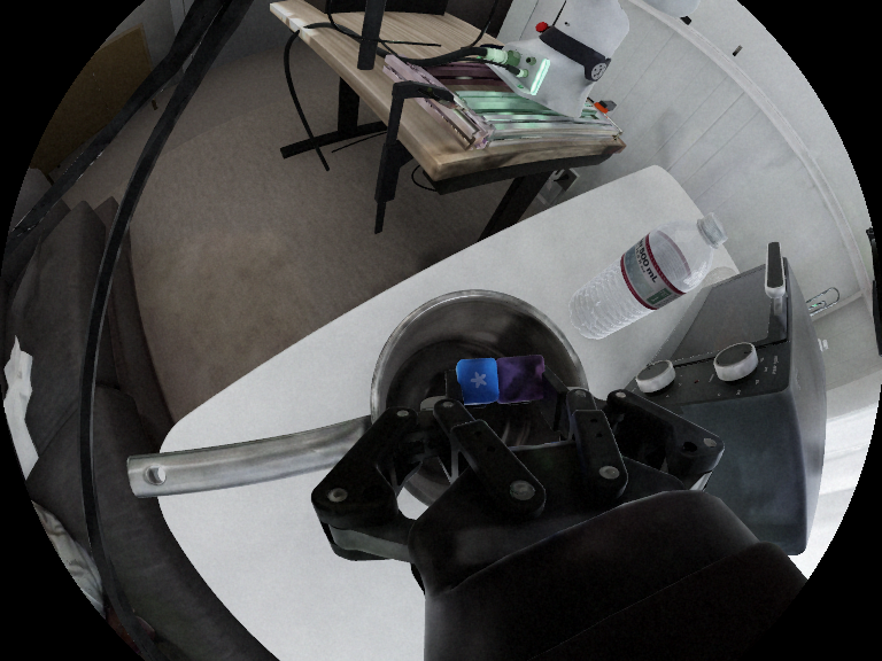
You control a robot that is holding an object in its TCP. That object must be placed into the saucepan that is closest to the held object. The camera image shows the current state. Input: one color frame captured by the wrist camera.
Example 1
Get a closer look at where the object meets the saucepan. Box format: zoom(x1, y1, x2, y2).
zoom(230, 260, 620, 650)
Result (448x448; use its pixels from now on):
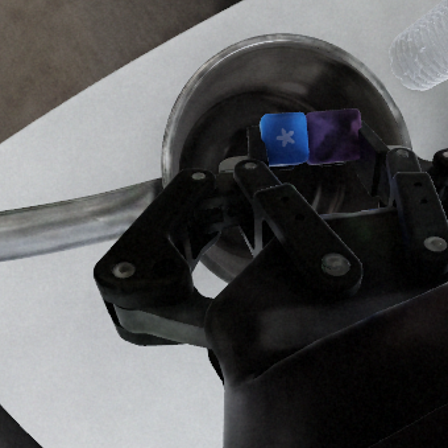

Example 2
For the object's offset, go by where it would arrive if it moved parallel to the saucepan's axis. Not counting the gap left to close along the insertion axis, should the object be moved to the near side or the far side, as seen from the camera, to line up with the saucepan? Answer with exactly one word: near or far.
far

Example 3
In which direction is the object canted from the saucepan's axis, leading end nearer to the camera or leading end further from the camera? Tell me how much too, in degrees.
Further, 14°

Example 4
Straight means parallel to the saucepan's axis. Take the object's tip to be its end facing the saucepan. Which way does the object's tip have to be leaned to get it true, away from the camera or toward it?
Toward

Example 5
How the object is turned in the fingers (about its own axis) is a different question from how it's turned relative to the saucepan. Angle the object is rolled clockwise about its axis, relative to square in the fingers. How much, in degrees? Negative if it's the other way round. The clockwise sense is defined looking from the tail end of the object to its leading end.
-1

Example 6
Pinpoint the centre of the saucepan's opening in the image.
(307, 161)

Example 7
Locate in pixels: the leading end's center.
(302, 143)

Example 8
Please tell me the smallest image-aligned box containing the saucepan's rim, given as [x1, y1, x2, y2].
[170, 39, 409, 293]

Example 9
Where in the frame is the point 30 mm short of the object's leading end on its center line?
(314, 135)

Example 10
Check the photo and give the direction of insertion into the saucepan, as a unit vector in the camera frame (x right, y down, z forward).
[-0.24, 0.33, 0.91]

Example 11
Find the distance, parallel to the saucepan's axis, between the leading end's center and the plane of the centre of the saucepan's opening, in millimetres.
8.4 mm

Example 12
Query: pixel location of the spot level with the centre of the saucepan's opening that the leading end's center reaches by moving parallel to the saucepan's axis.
(296, 146)
